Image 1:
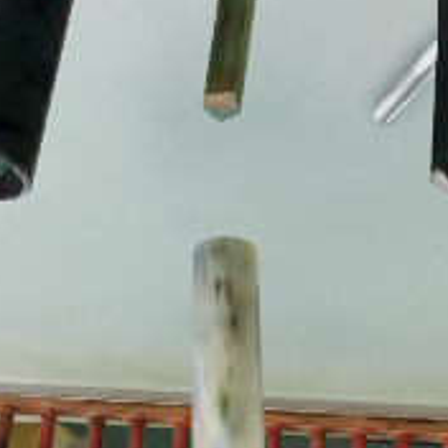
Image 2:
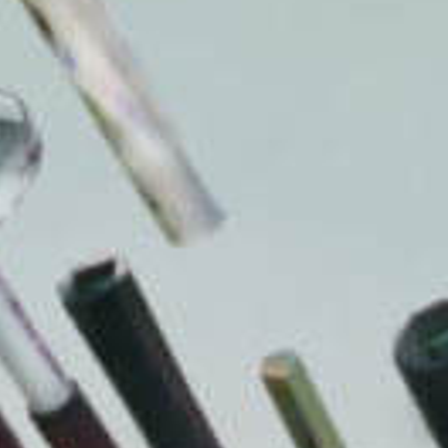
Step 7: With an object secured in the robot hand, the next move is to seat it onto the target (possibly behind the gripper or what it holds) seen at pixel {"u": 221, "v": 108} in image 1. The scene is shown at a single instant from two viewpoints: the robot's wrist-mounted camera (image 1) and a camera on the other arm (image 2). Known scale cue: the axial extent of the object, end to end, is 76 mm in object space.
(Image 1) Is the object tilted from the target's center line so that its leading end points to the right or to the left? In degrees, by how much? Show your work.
Leading end at [225, 254]
30 mm back along its center line: [227, 402]
If it were straight, that would be at [212, 401]
The difference has a component of 15.5 px to the right
At about 5.68 px/mm, that's 15.5 / 5.68 = 2.7 mm
Its back end leans asin(2.7 / 30) = 5° that way, so its leading end points to the left
Answer: 5 deg left
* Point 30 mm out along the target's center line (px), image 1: [209, 230]
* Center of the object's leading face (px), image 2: [197, 226]
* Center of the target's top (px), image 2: [277, 362]
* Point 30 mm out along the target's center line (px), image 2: [219, 249]
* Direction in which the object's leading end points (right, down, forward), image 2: [0.46, 0.70, 0.54]
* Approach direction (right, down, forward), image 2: [0.40, 0.69, 0.60]
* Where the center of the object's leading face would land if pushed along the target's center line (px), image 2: [265, 358]
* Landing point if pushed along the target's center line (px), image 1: [238, 109]

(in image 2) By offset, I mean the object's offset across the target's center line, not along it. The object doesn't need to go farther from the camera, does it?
No, it doesn't.

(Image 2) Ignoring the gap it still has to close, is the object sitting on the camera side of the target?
No
